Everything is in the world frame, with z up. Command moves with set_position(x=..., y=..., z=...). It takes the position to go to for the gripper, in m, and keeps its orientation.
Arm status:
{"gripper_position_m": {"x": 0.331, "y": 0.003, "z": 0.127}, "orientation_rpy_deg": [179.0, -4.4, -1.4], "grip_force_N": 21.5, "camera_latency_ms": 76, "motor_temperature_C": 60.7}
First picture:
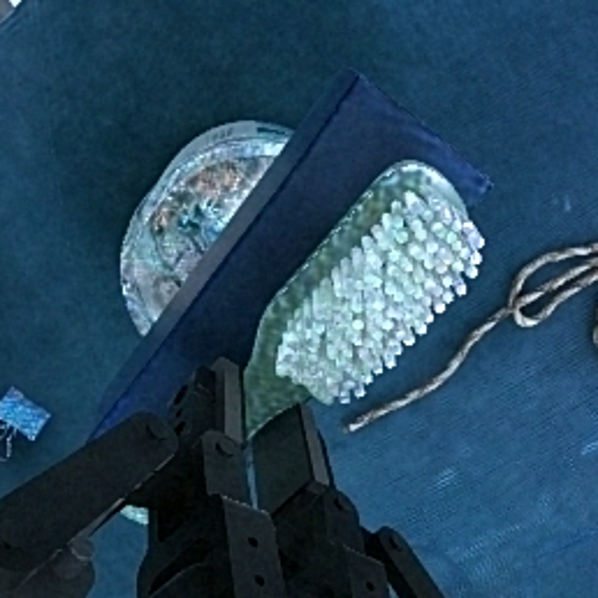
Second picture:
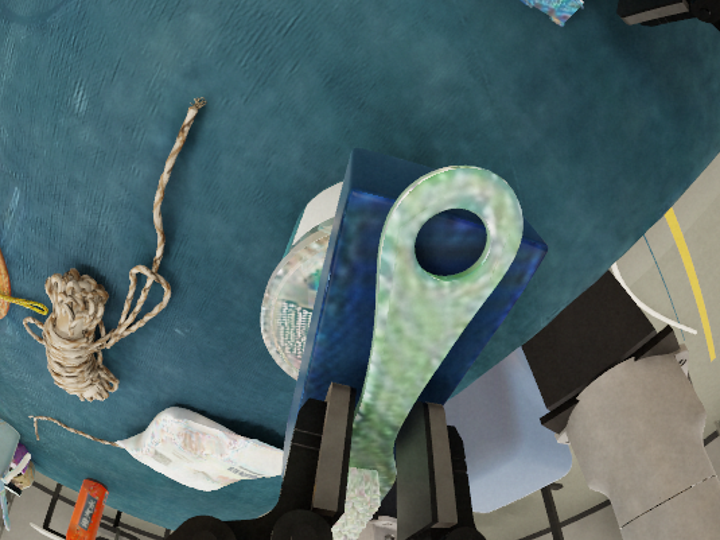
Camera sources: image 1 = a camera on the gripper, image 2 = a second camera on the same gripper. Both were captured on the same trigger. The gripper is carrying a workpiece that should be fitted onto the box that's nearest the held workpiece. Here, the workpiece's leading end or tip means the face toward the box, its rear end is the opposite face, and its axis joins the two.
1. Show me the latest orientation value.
[179.0, -4.4, -1.4]
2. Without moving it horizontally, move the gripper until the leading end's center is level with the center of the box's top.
set_position(x=0.331, y=0.003, z=0.113)
